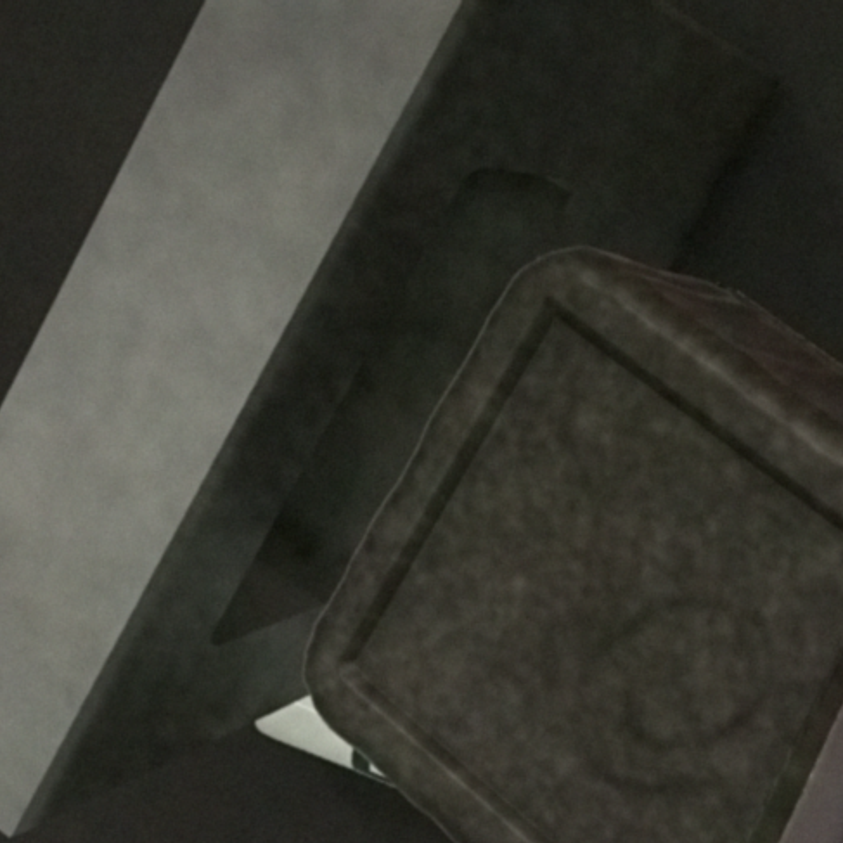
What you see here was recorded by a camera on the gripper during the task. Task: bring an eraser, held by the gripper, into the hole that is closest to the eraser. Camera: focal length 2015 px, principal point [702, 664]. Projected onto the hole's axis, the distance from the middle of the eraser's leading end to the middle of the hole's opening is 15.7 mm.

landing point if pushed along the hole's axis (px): [358, 377]
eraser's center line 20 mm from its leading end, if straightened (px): [667, 581]
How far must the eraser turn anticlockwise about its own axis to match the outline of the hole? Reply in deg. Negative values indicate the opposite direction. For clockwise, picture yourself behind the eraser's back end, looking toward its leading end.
-1
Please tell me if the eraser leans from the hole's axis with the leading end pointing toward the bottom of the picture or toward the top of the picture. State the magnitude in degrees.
4° up
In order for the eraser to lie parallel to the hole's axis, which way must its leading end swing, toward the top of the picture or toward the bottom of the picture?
down
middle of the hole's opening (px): [400, 405]
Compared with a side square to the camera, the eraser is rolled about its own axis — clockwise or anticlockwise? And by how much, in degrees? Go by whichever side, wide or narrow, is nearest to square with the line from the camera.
16° anticlockwise
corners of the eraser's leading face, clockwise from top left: [520, 237], [686, 290], [470, 653], [281, 659]
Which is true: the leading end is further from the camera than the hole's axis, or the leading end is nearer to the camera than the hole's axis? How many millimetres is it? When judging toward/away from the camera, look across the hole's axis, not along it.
17.7 mm nearer
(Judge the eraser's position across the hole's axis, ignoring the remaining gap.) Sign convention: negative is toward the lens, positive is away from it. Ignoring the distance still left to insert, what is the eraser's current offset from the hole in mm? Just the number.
-17.7
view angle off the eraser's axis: 61°
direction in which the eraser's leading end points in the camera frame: [-0.73, -0.59, 0.35]
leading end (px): [492, 466]
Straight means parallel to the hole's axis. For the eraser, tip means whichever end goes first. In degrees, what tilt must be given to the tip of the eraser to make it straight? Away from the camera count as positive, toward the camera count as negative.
-16°
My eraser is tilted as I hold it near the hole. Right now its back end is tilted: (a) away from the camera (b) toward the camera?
b
